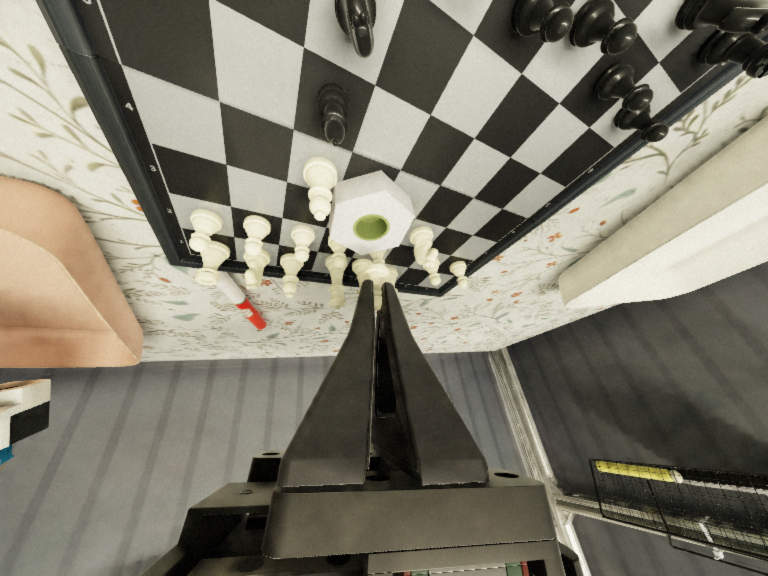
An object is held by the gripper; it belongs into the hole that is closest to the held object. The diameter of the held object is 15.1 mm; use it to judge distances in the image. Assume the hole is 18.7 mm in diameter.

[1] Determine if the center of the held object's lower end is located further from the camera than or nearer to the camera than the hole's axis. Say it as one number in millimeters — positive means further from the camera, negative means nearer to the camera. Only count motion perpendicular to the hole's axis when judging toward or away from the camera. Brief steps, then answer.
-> Leading end at (376, 272), hole at (371, 228)
Gap along the axis ≈ 29.0 mm
Pushed straight in, it lands at (370, 233)
Its miss has a component of 4.8 px further from the camera
Scale that way ≈ 1.16 px/mm
Offset = 4.8 / 1.16 = 4.1 mm
Answer: 4.1
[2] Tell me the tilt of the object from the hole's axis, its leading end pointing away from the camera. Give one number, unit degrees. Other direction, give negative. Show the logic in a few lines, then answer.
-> If it were straight, the object would be seen about 57° from end-on
It's seen about 49° from end-on
Its tail end leans 57 - 49 = 8° nearer to the camera, so its leading end points further from the camera
Answer: 8
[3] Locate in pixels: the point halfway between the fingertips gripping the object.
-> (376, 289)
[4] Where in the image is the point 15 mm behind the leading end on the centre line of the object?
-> (375, 294)
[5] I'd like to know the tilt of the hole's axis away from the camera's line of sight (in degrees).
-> 46
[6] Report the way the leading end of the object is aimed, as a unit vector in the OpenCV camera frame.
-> [-0.01, -0.80, 0.60]
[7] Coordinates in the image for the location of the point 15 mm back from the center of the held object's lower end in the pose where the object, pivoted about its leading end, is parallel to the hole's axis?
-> (379, 296)
